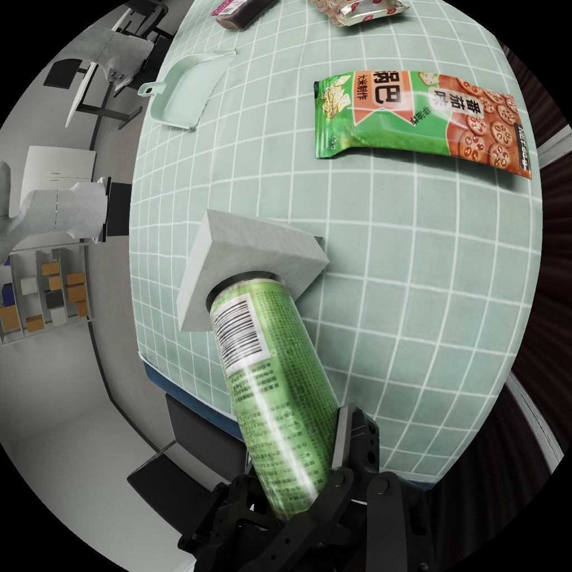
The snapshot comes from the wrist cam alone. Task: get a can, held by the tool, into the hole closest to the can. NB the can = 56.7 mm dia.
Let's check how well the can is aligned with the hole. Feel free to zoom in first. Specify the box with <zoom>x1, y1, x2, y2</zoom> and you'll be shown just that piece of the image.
<zoom>140, 190, 480, 530</zoom>
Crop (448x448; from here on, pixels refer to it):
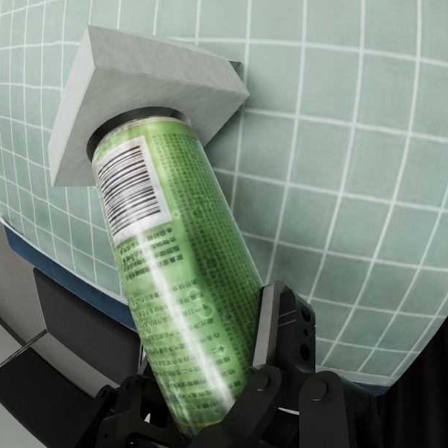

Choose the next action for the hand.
Shift the can 1 mm to the left and 3 mm away from the viewer. Then guide it straight in.

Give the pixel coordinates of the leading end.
(143, 147)

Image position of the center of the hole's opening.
(140, 143)

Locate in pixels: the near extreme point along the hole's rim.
(130, 110)

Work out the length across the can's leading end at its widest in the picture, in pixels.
100 px

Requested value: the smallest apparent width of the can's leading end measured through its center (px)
53 px

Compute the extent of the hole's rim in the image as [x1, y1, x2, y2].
[86, 106, 191, 172]

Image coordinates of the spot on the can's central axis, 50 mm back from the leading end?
(173, 236)

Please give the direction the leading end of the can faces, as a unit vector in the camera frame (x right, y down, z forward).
[-0.34, -0.78, 0.53]

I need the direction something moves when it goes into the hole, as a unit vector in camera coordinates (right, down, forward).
[-0.34, -0.77, 0.54]

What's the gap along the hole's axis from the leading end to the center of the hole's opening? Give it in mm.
4 mm

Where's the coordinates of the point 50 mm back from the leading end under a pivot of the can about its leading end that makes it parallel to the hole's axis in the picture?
(172, 235)

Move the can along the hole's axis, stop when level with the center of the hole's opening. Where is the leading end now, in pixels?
(141, 140)
